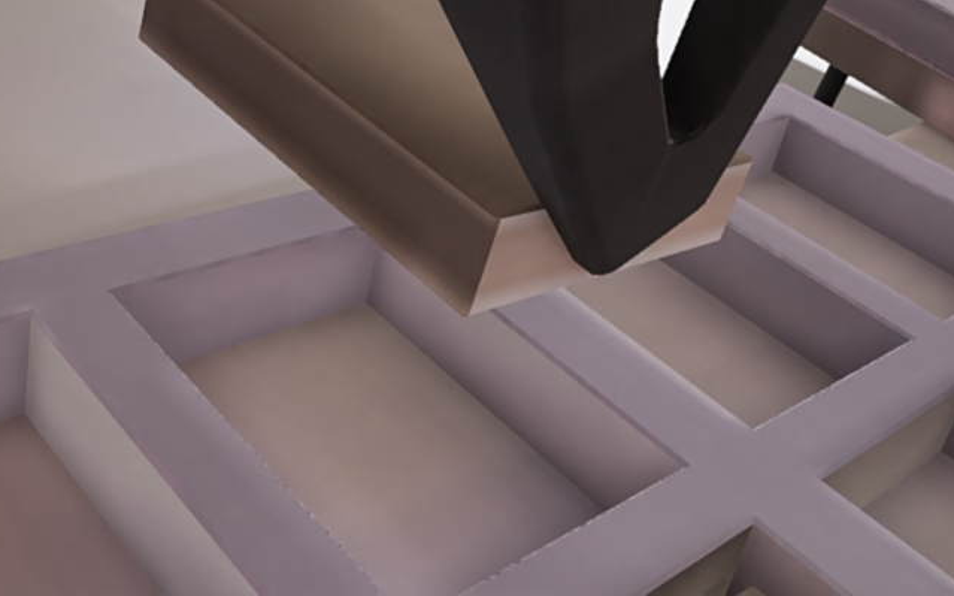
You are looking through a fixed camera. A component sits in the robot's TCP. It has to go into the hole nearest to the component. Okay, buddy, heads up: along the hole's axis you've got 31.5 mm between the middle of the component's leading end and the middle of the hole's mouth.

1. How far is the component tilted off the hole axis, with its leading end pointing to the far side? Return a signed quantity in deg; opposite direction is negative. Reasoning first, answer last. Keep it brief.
Leading end at (425, 139)
10 mm back along its center line: (451, 53)
If it were straight, that would be at (443, 52)
The difference has a component of 1.1 px to the far side
At about 3.76 px/mm, that's 1.1 / 3.76 = 0.3 mm
Its rear end leans asin(0.3 / 10) = 2° that way, so its leading end points to the near side
Answer: -2
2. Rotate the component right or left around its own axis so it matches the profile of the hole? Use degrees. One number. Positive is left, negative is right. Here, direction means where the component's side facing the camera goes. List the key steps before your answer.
Across its leading end, its midline runs from (280, 31) to (607, 277)
Matched to the hole, that would run from (284, 31) to (604, 277)
So it's rolled about 1° right
Answer: 1
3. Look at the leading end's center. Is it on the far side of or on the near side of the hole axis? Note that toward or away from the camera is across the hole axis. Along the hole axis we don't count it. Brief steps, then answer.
Leading end at (425, 139), hole at (392, 377)
Gap along the axis ≈ 31.5 mm
Pushed straight in, it lands at (374, 382)
Its miss has a component of 8.1 px to the near side
Scale that way ≈ 5.43 px/mm
Offset = 8.1 / 5.43 = 1.5 mm
Answer: Near side
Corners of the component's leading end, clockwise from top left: (135, 39), (401, 24), (720, 242), (463, 321)
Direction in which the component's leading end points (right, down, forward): [-0.29, 0.88, 0.38]
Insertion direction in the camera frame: [-0.21, 0.89, 0.41]
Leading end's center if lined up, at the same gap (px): (444, 137)
